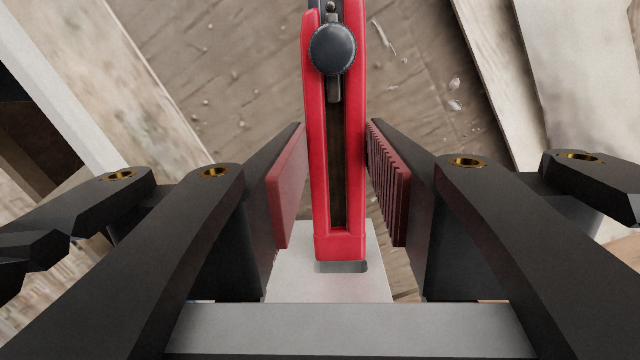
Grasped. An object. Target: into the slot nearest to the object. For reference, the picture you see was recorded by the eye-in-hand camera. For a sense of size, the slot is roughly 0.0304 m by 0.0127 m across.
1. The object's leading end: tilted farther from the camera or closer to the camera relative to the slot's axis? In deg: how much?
Farther, 1°

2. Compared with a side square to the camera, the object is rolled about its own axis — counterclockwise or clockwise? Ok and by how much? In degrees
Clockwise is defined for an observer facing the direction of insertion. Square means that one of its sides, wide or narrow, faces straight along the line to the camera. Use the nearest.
0°

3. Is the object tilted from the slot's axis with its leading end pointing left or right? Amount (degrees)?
Left, 1°

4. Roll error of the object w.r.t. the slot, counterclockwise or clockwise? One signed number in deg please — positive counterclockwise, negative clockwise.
1

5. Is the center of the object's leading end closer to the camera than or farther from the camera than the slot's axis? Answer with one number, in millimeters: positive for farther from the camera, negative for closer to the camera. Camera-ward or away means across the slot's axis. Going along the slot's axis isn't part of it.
6.3

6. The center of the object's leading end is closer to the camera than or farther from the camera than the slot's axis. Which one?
Farther

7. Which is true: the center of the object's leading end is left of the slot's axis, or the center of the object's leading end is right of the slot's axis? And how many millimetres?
Right, 0.2 mm
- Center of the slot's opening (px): [340, 265]
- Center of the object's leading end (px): [340, 257]
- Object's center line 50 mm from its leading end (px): [337, 176]
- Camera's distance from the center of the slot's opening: 15.0 cm
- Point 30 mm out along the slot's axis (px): [337, 218]
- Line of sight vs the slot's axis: 52°
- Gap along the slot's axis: 1.0 mm
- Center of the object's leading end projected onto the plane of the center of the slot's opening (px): [340, 258]
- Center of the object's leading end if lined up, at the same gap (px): [340, 264]
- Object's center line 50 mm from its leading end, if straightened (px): [335, 176]
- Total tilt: 1°
